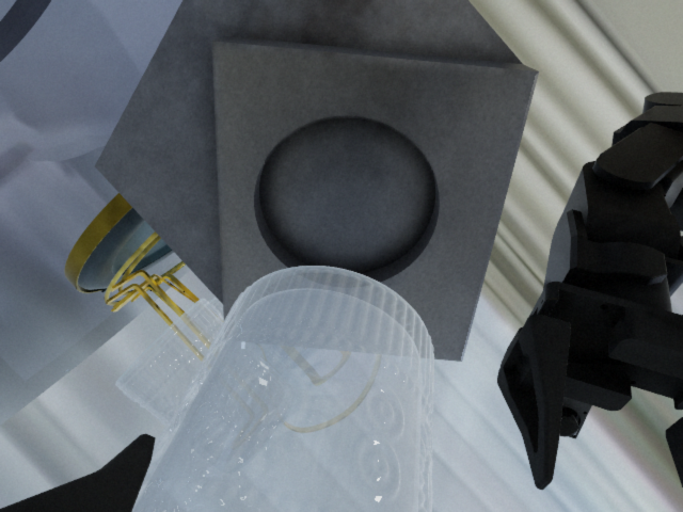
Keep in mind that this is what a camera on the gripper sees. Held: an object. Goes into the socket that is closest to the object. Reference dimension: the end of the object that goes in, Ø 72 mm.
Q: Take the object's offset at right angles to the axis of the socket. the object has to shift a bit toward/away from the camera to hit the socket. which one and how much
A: toward, 31.4 mm
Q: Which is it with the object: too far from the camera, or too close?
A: Too far from the camera, 31.4 mm.
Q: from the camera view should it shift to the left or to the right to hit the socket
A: to the right
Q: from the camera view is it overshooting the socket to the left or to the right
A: to the left
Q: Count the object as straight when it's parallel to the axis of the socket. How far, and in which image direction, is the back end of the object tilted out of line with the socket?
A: 8° to the left
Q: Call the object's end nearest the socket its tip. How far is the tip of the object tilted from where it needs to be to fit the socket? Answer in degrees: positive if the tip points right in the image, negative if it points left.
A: +8°
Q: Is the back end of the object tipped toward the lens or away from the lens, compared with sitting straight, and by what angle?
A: Away from the lens, 12°
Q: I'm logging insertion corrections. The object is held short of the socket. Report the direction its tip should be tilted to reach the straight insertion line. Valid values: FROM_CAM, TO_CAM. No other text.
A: FROM_CAM
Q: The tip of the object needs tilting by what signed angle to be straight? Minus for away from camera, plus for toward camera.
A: -12°
